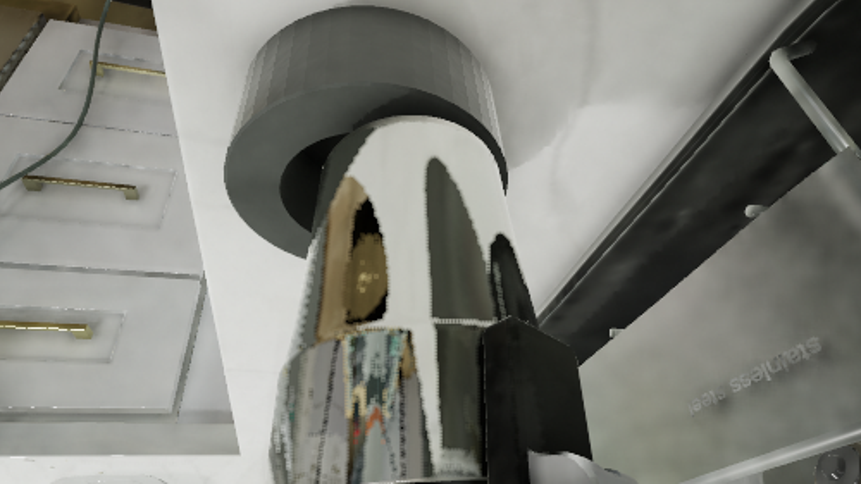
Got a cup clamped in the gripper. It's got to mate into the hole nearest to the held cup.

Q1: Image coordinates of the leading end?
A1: (410, 173)
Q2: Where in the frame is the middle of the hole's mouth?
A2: (370, 197)
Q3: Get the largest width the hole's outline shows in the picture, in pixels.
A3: 178 px
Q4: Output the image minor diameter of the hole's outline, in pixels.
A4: 115 px
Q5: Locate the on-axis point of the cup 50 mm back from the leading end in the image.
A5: (415, 312)
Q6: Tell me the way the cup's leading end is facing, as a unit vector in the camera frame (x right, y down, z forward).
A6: [-0.05, -0.82, 0.57]
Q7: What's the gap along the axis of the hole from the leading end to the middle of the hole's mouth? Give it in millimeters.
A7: 2.8 mm
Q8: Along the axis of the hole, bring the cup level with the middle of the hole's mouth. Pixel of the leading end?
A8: (409, 167)
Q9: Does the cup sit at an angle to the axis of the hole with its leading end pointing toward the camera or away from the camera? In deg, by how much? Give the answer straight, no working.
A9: Toward, 1°
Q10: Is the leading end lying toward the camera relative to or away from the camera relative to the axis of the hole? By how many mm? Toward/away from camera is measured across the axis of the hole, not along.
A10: Toward, 15.1 mm
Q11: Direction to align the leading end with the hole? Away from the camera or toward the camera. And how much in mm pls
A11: Away, 15.1 mm
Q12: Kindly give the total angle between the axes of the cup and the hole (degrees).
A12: 1°
